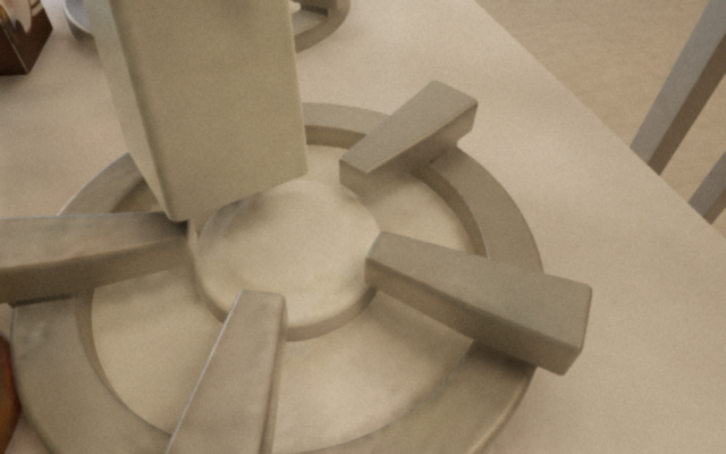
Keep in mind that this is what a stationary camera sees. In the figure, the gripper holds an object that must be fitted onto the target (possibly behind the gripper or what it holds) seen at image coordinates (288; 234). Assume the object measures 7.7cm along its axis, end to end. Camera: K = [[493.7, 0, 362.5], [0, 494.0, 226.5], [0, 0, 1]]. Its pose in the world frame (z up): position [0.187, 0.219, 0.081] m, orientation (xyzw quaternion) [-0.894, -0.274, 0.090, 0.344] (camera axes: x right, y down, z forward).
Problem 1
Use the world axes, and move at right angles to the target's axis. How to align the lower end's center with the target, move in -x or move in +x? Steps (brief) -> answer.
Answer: Move right ≈ 13.5 mm, along [0.65, 0.76, 0.00]
Move away from the camera ≈ -13.6 mm, along [-0.76, 0.65, 0.00]
x: 13.5 × 0.65 + -13.6 × -0.76 = 19.1 mm
Answer: +x
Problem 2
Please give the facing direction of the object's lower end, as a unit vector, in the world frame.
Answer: [0.04, -0.07, -1.00]
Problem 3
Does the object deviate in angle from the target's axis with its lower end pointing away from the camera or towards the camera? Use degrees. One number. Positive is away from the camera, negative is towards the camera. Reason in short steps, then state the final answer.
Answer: If it were straight, the object would be seen about 51° from end-on
It's seen about 55° from end-on
Its back end leans 55 - 51 = 4° away from the camera, so its lower end points towards the camera
Answer: -4
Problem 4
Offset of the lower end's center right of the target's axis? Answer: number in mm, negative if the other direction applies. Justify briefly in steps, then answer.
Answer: Lower end at (217, 160), target at (288, 234)
Gap along the axis ≈ 16.2 mm
Pushed straight on, it lands at (229, 206)
Its miss has a component of 53.2 px left
Scale that way ≈ 3.95 px/mm
Offset = 53.2 / 3.95 = 13.5 mm
Answer: -13.5
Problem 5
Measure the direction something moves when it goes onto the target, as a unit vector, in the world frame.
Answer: [0.00, 0.00, -1.00]
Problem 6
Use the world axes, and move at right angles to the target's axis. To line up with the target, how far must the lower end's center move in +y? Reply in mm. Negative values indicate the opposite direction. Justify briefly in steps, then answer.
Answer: Move right ≈ 13.5 mm, along [0.65, 0.76, 0.00]
Move away from the camera ≈ -13.6 mm, along [-0.76, 0.65, 0.00]
y: 13.5 × 0.76 + -13.6 × 0.65 = 1.4 mm
Answer: 1.4
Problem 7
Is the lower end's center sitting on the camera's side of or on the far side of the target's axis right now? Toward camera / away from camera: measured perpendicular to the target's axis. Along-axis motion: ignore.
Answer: Far side
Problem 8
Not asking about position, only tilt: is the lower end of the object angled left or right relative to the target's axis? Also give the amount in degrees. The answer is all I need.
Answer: Left, 2°
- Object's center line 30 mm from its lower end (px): (191, 36)
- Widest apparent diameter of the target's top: 141 px
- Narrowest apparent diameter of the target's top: 105 px
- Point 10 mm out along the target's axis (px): (285, 207)
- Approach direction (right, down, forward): [-0.03, 0.66, 0.75]
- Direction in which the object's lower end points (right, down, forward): [-0.03, 0.72, 0.69]
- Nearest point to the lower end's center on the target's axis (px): (282, 188)
